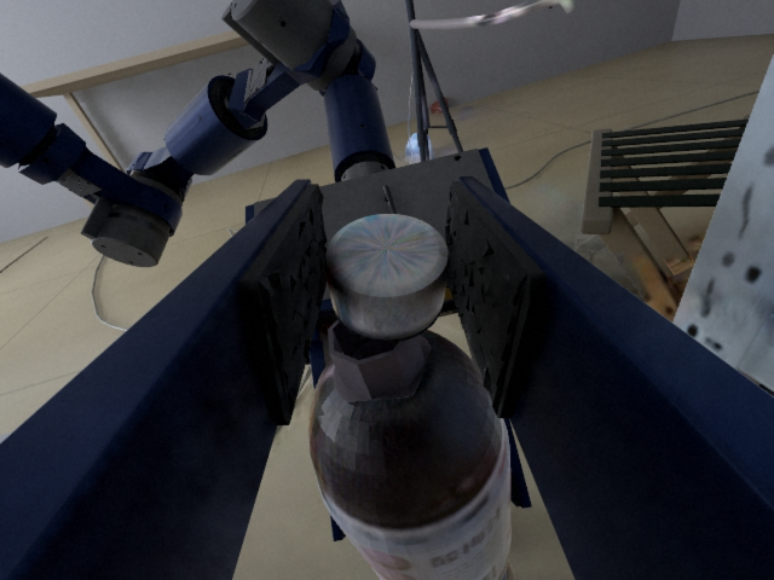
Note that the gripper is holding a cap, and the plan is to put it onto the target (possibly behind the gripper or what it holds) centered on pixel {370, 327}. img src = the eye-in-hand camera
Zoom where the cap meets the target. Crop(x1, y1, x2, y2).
crop(280, 240, 520, 480)
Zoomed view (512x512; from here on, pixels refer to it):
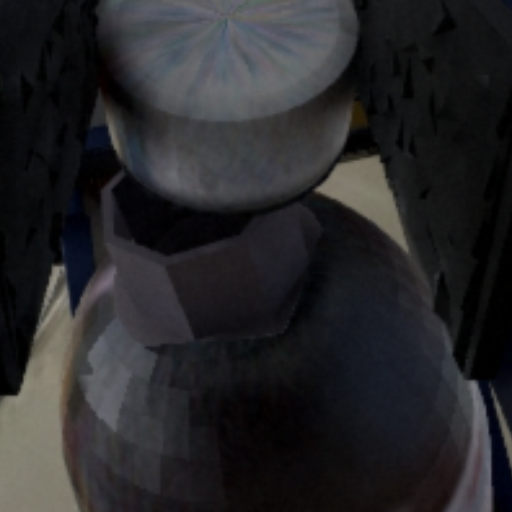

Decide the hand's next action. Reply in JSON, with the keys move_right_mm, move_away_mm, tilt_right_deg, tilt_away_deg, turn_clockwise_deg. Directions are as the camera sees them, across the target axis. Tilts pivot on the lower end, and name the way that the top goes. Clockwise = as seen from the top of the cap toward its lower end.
{"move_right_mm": -7.6, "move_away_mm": -5.3, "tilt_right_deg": -8, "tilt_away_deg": 15, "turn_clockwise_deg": 0}
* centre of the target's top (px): (191, 187)
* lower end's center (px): (229, 118)
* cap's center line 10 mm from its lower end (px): (227, 66)
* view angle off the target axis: 50°
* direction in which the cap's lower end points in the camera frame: [0.03, 0.66, 0.75]
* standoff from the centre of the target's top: 5.1 mm
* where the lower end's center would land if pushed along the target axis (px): (237, 146)
